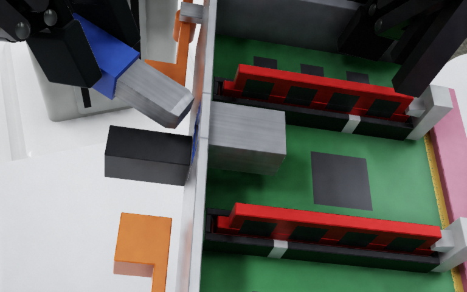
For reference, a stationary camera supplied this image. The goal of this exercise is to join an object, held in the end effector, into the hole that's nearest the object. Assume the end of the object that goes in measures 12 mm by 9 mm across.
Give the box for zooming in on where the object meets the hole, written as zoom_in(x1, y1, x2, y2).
zoom_in(50, 0, 260, 210)
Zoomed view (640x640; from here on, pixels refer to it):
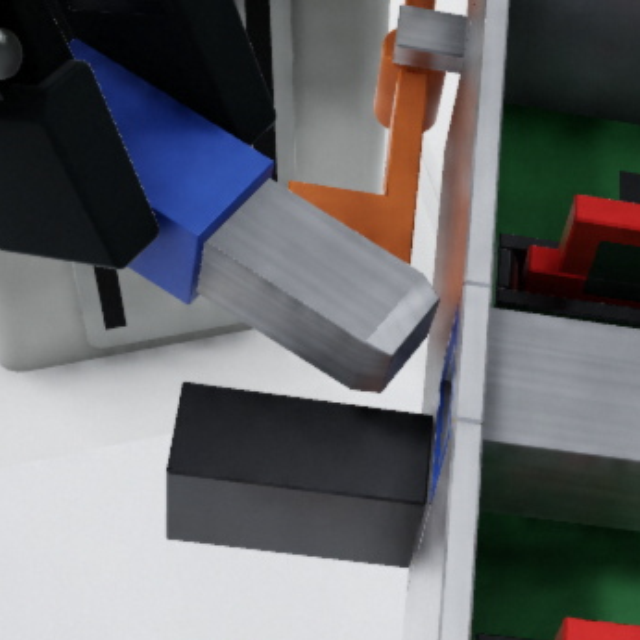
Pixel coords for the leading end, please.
(411, 346)
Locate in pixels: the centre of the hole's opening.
(445, 404)
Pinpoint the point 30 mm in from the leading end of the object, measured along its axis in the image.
(178, 200)
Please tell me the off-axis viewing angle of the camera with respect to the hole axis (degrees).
85 deg
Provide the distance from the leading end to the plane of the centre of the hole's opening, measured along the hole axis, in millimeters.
4.2 mm
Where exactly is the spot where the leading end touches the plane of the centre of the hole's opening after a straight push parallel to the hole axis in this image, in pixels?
(449, 352)
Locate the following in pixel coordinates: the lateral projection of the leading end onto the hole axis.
(405, 398)
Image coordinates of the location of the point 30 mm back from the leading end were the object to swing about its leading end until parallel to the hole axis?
(125, 304)
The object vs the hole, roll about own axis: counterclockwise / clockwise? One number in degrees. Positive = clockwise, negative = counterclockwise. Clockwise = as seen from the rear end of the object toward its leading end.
-1
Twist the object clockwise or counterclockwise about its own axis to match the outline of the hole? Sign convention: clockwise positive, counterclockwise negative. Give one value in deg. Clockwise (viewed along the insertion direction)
1
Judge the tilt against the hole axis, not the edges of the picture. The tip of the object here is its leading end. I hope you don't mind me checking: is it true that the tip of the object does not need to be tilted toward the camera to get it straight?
Yes
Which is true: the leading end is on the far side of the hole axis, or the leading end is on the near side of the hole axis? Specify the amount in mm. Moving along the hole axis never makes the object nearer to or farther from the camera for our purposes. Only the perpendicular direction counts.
Unclear from this view: somewhere between 2.0 mm to the far side and 12.0 mm to the far side. I'd look again from closer, or from another side.
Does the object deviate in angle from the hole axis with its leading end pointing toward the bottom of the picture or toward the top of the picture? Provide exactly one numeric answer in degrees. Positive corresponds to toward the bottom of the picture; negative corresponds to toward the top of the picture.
24
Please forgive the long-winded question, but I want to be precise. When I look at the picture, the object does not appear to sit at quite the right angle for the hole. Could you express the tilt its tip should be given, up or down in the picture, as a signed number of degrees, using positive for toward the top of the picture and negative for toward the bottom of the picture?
+24°
